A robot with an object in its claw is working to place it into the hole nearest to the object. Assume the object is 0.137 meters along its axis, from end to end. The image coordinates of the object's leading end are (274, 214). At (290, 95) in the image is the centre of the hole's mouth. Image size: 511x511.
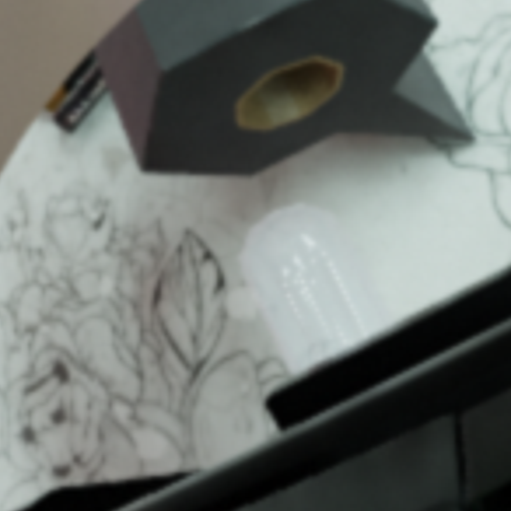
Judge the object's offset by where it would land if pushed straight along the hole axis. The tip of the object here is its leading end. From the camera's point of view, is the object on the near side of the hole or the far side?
The near side.
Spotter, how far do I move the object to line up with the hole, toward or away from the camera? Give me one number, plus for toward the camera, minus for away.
-6.4 mm
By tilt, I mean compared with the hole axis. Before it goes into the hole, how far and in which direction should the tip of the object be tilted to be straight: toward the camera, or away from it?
7° away from the camera
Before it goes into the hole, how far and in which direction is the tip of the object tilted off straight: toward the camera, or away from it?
7° toward the camera
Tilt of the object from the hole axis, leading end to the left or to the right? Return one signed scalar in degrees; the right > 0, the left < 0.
-1
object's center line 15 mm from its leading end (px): (316, 296)
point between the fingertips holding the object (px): (413, 467)
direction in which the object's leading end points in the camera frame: [-0.45, -0.89, -0.01]
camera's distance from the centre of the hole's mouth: 12.4 cm
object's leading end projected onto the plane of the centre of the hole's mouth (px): (224, 109)
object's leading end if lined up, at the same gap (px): (341, 194)
